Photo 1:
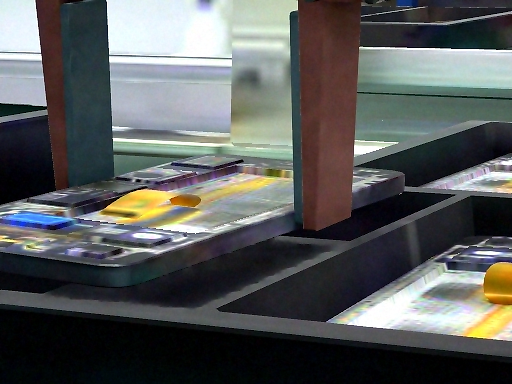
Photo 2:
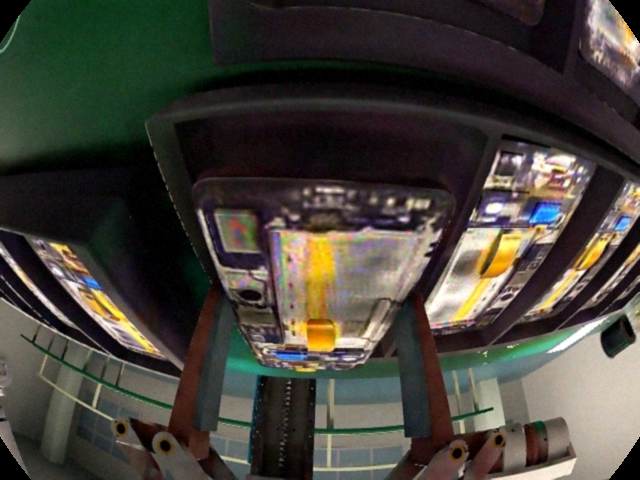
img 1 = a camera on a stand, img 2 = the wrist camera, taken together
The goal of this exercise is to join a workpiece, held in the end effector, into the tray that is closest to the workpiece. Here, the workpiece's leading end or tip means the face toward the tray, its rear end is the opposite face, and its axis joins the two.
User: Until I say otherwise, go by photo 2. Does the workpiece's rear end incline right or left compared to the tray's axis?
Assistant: right

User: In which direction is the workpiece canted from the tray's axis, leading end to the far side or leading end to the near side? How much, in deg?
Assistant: near side, 0.1 degrees

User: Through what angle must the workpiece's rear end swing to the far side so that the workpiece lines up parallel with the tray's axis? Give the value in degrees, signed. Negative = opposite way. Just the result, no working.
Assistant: -0.1

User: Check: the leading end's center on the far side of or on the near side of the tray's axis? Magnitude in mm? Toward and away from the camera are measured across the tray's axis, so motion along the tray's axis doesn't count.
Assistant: far side, 7.2 mm

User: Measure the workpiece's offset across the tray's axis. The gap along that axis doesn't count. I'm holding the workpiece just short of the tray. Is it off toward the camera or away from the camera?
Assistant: It's off away from the camera.

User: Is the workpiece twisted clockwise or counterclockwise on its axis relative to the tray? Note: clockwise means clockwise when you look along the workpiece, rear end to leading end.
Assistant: clockwise

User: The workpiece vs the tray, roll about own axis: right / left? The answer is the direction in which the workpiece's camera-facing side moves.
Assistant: right

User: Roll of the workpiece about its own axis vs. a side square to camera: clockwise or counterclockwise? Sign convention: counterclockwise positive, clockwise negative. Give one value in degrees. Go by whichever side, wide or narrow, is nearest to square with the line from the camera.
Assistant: -2.1

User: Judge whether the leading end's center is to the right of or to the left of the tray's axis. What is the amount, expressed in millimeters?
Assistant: left, 6.0 mm

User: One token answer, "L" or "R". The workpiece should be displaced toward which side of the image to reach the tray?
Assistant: R
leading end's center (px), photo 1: (173, 219)
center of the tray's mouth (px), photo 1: (204, 232)
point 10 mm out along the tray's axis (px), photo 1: (203, 198)
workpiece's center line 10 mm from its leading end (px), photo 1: (172, 185)
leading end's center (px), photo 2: (315, 315)
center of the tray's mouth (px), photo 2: (328, 300)
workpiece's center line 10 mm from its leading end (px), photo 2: (314, 333)
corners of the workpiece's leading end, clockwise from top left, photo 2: (193, 167), (455, 181), (360, 362), (260, 359)
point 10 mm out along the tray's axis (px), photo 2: (327, 318)
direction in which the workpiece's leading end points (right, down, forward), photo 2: [0.00, -0.71, 0.70]
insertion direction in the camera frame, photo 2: [0.03, -0.71, 0.70]
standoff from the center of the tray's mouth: 4.5 mm
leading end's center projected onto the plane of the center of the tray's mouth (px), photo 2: (315, 307)
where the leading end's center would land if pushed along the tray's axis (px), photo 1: (173, 235)
